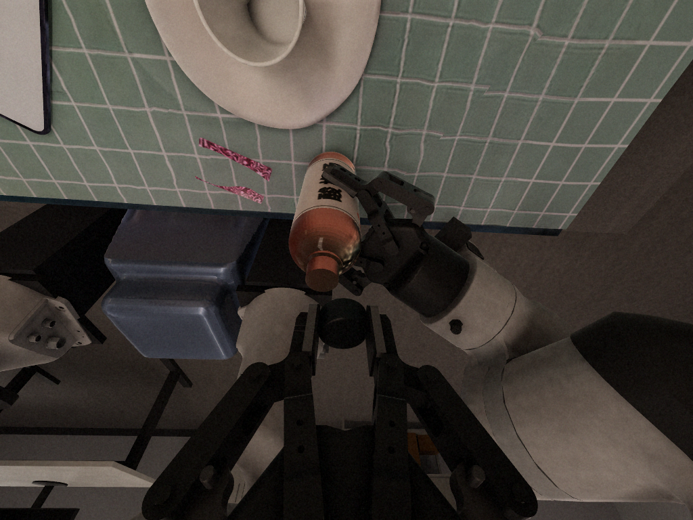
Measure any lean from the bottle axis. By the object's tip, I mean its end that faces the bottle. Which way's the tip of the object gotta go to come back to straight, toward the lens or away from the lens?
Toward

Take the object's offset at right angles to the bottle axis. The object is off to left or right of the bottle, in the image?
Right
